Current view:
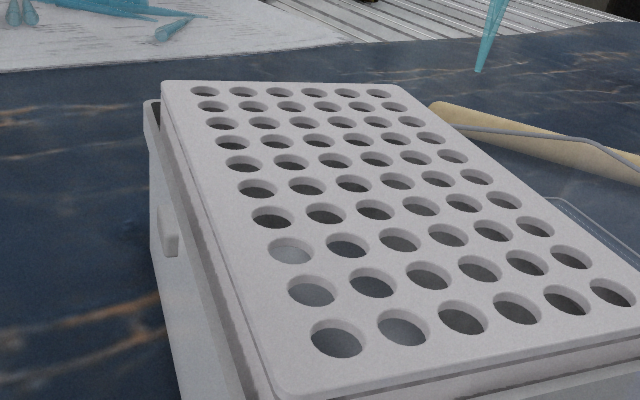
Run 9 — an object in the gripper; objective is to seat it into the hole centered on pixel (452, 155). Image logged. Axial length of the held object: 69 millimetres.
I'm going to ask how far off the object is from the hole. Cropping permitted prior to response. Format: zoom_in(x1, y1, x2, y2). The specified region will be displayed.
zoom_in(330, 0, 570, 240)
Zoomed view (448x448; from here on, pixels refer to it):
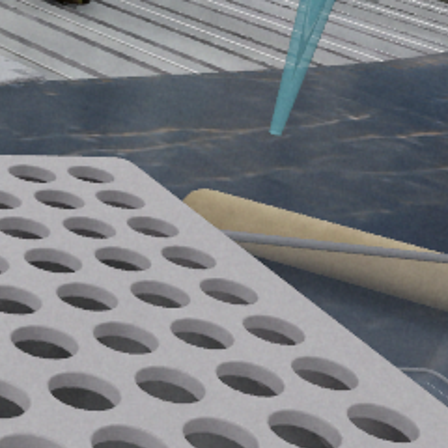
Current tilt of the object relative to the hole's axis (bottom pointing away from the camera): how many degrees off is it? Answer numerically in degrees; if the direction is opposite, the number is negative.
+2
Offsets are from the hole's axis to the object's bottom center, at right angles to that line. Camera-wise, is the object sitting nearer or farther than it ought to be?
farther
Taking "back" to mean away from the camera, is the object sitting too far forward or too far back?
too far back
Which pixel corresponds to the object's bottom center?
(275, 133)
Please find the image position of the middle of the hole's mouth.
(228, 290)
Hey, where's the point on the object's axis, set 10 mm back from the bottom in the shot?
(299, 56)
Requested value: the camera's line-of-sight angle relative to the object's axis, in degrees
74
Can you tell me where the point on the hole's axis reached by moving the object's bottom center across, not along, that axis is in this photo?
(270, 148)
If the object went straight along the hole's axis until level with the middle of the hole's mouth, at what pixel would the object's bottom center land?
(235, 270)
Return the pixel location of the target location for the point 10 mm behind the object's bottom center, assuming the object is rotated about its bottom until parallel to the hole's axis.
(298, 55)
